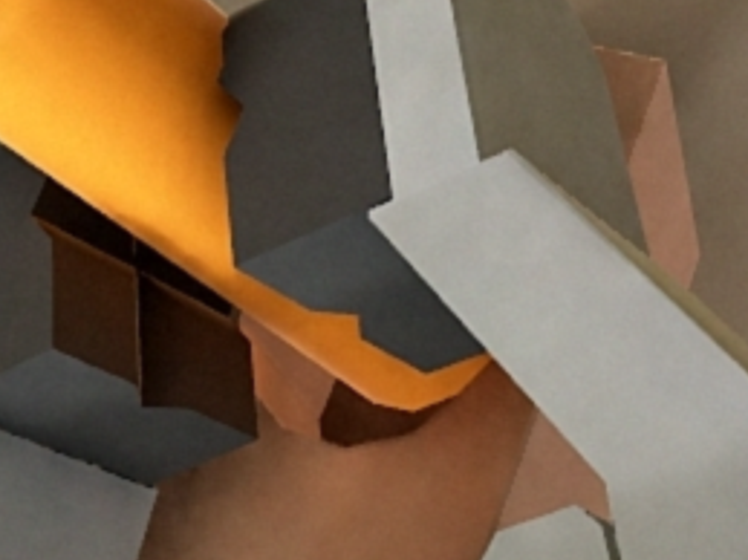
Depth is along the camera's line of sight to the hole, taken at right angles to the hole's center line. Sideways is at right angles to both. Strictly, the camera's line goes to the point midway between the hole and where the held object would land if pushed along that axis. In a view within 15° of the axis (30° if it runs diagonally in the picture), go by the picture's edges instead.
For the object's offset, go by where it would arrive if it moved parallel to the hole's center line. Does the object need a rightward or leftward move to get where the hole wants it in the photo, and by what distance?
Leftward, 4.3 mm

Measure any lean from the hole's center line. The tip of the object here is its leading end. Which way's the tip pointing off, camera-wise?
Toward the camera.

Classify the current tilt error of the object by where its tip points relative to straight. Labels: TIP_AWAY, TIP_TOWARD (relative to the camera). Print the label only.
TIP_TOWARD

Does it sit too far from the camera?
No.

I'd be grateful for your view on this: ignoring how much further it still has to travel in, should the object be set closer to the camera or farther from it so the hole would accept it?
farther

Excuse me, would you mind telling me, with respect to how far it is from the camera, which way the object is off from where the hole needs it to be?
Too near the camera

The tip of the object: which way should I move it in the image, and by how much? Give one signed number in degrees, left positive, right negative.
15°

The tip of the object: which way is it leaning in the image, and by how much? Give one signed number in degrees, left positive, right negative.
-15°

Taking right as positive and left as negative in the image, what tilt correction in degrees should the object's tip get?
-15°
